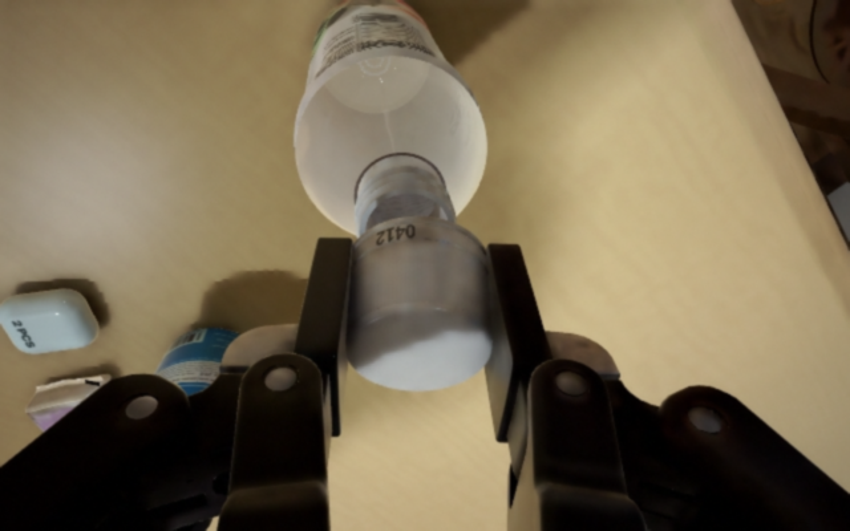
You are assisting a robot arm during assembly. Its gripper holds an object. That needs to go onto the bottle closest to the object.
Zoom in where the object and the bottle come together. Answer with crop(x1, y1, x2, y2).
crop(260, 110, 580, 430)
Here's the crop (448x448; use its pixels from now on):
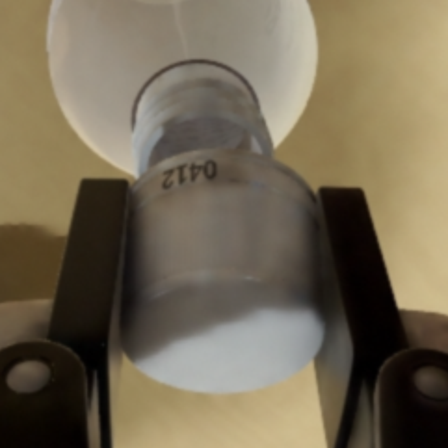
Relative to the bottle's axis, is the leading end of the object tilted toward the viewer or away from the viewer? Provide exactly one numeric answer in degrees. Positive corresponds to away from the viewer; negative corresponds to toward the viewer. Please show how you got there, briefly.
Leading end at (220, 222)
20 mm back along its center line: (221, 323)
If it were straight, that would be at (235, 299)
The difference has a component of 24.0 px away from the viewer
At about 5.41 px/mm, that's 24.0 / 5.41 = 4.4 mm
Its tail end leans asin(4.4 / 20) = 13° that way, so its leading end points toward the viewer
Answer: -13
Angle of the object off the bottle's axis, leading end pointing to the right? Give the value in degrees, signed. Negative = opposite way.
8
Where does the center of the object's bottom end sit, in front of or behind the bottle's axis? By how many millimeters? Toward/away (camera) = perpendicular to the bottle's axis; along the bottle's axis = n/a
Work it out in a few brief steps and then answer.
Leading end at (220, 222), bottle at (206, 170)
Gap along the axis ≈ 20.8 mm
Pushed straight on, it lands at (208, 160)
Its miss has a component of 8.9 px toward the viewer
Scale that way ≈ 4.73 px/mm
Offset = 8.9 / 4.73 = 1.9 mm
Answer: 1.9 mm in front
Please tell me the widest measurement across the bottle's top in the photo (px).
135
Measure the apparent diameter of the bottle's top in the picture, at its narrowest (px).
117
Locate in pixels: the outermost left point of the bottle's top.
(138, 183)
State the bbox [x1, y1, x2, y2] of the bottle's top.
[138, 108, 272, 226]
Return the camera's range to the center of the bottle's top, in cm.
14.6 cm
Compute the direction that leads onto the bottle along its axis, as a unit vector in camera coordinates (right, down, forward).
[-0.12, -0.54, 0.84]
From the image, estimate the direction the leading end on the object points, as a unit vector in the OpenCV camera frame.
[-0.02, -0.73, 0.69]
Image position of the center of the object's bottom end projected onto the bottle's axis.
(217, 232)
